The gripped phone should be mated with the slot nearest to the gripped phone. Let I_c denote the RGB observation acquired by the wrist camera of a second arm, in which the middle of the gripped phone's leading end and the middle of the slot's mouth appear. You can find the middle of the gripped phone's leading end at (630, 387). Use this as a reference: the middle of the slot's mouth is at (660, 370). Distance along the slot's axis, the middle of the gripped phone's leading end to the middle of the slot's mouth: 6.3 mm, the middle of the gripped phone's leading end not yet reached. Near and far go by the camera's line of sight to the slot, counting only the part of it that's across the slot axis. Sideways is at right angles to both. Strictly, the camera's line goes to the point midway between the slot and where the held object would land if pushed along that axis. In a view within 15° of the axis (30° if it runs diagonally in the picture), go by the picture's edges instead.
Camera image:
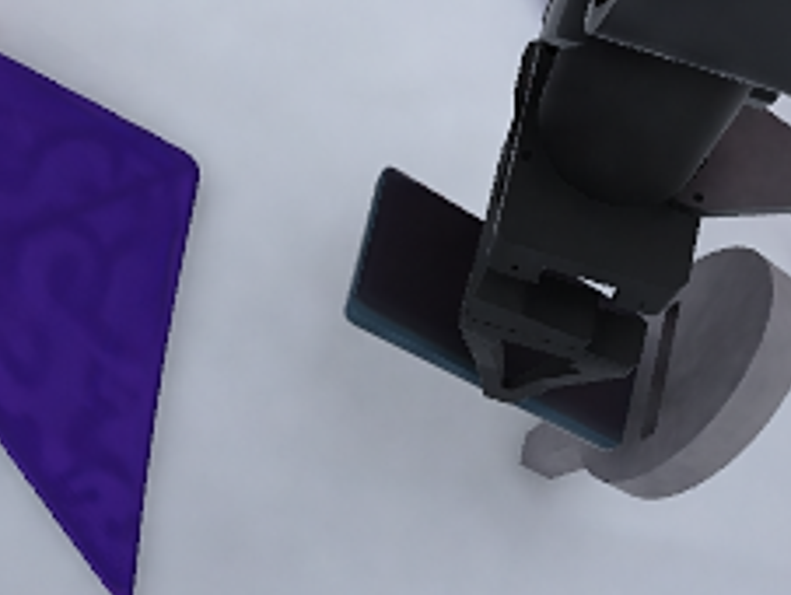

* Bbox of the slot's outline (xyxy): [640, 300, 680, 439]
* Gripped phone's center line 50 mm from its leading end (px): (552, 344)
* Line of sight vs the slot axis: 57 degrees
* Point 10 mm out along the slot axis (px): (645, 361)
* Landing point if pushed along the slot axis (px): (639, 392)

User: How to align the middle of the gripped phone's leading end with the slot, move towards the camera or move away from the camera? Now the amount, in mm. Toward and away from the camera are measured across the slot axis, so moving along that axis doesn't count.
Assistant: Hard to tell from this view: probably between 10.0 mm towards and 3.0 mm away. A closer look or another angle would help.

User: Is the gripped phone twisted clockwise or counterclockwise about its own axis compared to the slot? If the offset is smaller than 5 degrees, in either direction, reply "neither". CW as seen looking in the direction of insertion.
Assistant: neither

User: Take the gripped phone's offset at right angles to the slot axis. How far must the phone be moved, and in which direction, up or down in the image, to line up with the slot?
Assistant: 12.6 mm up

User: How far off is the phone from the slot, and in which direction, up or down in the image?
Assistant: 12.6 mm down

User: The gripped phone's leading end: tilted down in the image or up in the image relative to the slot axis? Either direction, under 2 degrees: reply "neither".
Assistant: neither

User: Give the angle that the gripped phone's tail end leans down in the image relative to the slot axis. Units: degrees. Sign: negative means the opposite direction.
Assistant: 1

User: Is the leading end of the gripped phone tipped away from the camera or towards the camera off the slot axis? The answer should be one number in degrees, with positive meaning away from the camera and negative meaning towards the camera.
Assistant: -1
